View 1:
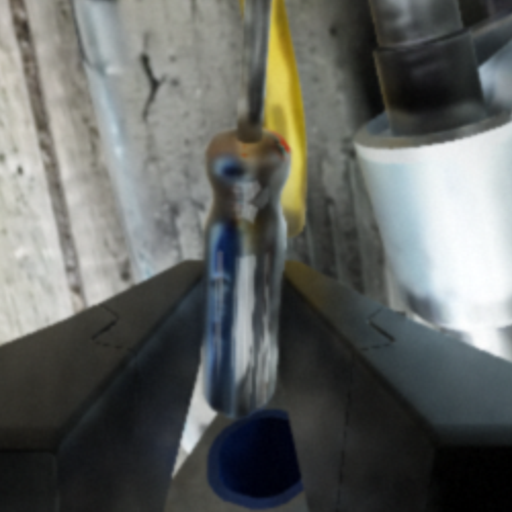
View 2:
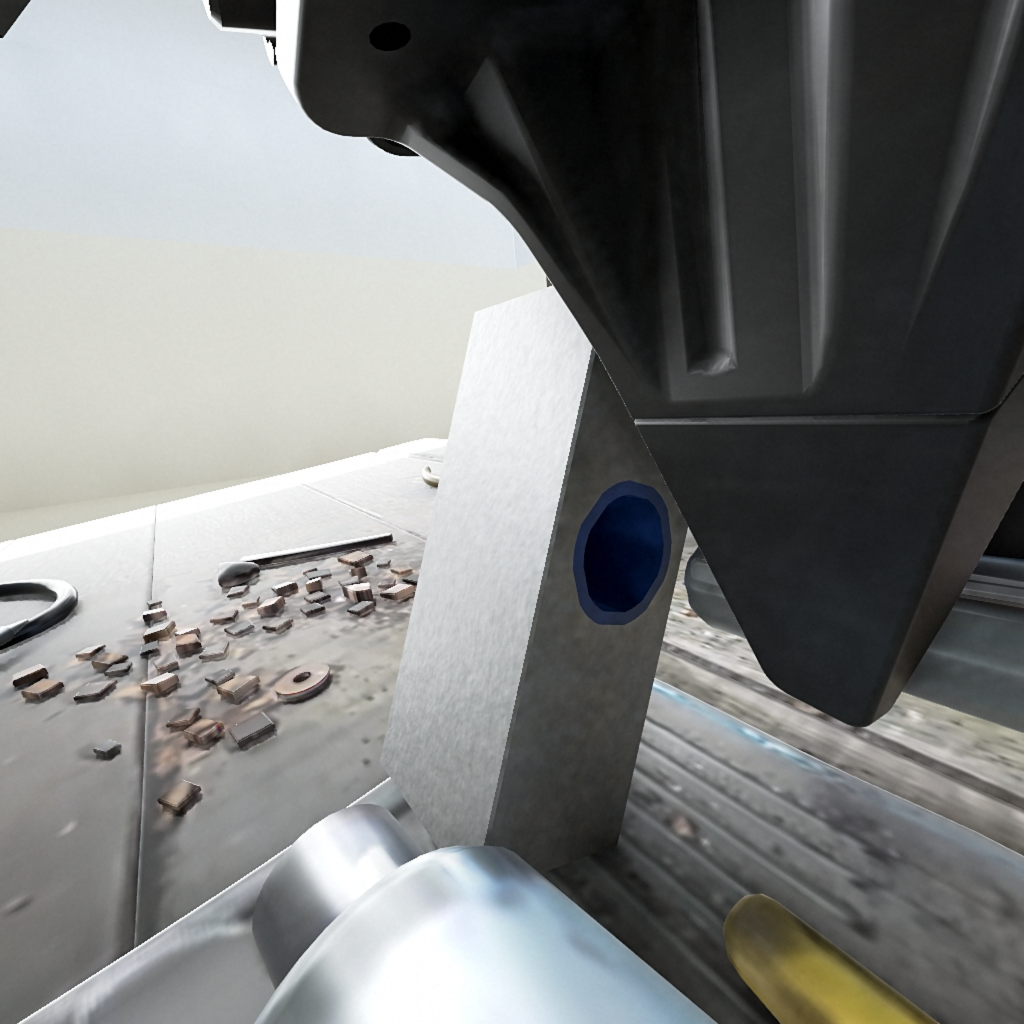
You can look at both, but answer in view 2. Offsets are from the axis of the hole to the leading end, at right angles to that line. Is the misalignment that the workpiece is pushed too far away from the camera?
Yes
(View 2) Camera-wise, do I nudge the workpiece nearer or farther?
nearer
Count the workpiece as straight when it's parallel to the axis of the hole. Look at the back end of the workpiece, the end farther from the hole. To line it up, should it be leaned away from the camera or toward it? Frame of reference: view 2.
Away
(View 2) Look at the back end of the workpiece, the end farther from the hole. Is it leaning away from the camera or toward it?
Toward it
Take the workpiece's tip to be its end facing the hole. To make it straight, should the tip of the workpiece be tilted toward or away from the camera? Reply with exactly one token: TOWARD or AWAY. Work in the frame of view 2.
TOWARD
